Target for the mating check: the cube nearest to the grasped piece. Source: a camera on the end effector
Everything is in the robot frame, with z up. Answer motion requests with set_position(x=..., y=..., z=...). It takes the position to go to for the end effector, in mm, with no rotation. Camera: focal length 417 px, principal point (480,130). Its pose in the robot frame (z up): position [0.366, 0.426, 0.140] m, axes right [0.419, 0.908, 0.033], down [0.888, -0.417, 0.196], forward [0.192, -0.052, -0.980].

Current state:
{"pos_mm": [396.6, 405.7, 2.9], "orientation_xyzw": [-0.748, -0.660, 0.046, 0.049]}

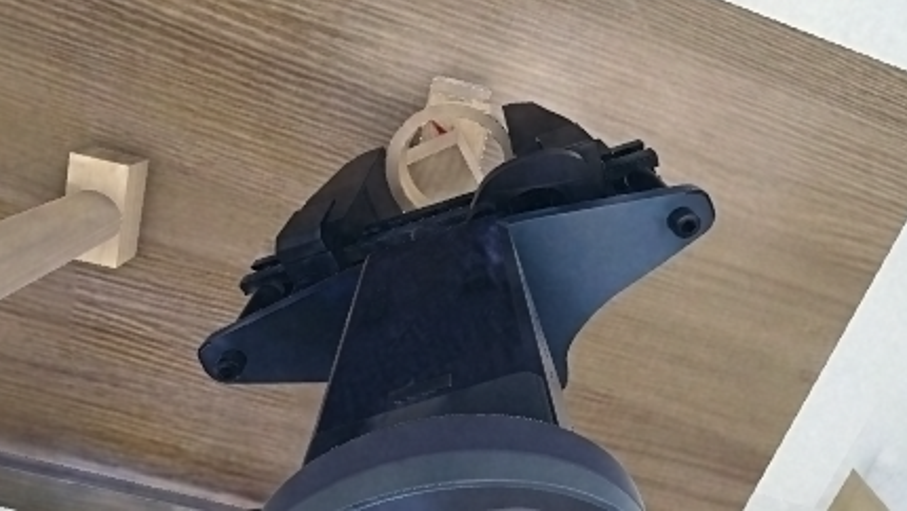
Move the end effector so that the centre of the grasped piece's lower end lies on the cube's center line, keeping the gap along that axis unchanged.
set_position(x=407.6, y=393.8, z=2.9)
